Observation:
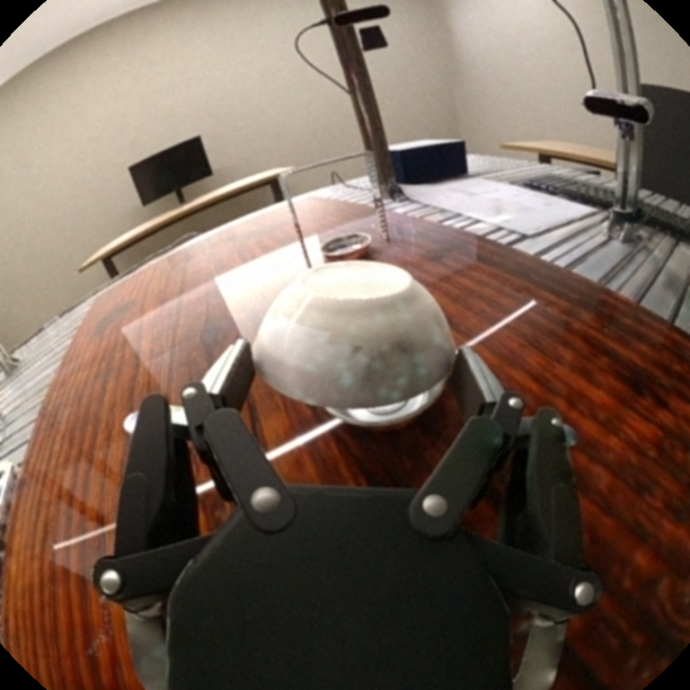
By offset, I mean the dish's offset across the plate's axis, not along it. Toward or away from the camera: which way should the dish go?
Away from the camera

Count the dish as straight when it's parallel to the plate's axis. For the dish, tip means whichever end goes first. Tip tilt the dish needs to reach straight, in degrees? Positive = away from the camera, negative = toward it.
+6.5°

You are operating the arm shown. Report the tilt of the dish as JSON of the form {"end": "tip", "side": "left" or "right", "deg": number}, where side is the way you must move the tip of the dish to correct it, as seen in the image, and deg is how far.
{"end": "tip", "side": "right", "deg": 12.1}

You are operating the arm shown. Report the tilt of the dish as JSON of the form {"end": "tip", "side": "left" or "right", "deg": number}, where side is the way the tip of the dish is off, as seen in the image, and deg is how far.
{"end": "tip", "side": "left", "deg": 12.1}

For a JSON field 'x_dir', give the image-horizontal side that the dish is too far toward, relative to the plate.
left

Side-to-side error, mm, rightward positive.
-9.1 mm

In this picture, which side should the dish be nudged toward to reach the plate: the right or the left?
It should be nudged toward the right.
